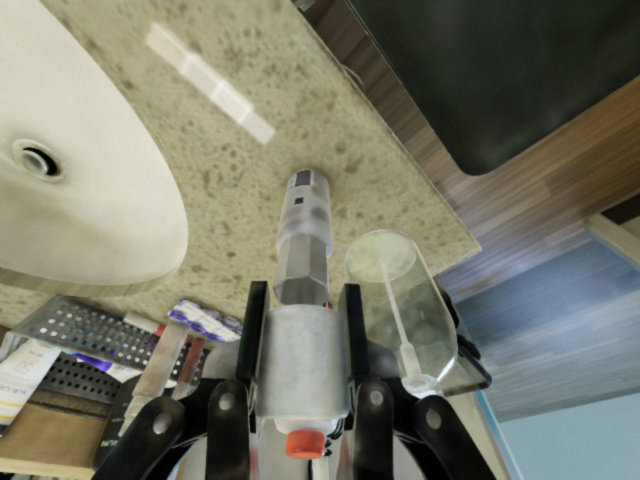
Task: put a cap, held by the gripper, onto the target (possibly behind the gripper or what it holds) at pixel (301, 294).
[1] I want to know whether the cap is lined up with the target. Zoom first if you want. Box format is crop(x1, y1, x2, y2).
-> crop(100, 210, 370, 480)
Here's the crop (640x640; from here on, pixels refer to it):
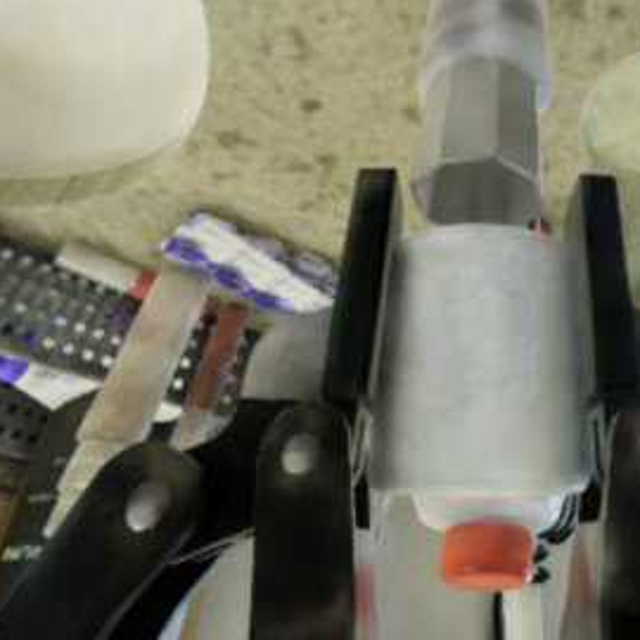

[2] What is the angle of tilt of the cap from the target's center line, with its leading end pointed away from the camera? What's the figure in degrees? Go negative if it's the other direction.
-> -13

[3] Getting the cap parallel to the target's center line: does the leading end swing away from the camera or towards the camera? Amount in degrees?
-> away, 13°

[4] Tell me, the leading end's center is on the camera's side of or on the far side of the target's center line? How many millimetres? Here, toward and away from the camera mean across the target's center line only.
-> camera's side, 6.4 mm

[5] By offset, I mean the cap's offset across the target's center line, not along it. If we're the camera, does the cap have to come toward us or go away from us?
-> away from us
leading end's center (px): (483, 256)
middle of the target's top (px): (478, 199)
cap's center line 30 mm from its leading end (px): (476, 442)
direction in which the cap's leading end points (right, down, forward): [0.00, -0.79, 0.61]
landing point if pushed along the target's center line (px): (487, 181)
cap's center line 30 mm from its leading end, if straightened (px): (475, 430)
